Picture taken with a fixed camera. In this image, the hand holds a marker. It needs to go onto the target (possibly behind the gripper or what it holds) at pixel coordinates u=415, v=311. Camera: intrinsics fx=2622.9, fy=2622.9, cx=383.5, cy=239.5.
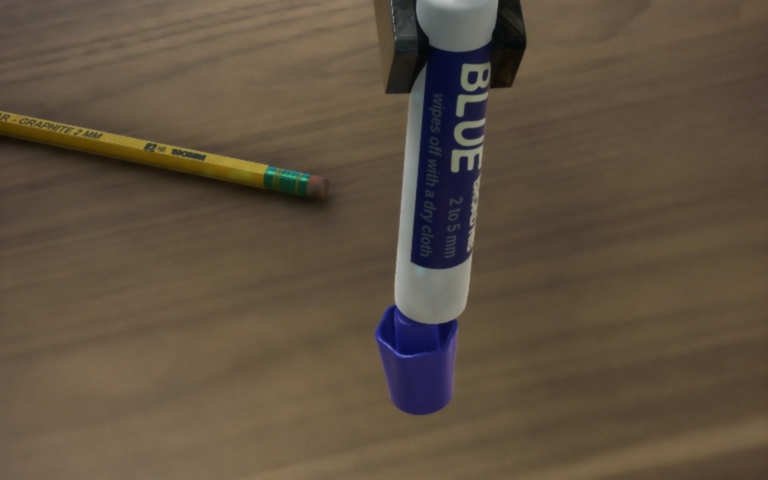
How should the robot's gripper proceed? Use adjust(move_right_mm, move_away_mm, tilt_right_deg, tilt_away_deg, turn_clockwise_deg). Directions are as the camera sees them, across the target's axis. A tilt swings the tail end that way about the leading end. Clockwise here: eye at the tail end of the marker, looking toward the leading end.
adjust(-3.8, -1.3, -7, -4, 0)
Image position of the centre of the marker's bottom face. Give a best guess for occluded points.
(430, 299)
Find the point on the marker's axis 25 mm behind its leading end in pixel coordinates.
(437, 219)
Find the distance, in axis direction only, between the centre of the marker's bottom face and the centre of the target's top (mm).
2.2
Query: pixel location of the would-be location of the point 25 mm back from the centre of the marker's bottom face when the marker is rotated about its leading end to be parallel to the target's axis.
(425, 224)
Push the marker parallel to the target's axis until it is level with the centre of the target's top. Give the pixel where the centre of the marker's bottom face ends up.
(430, 306)
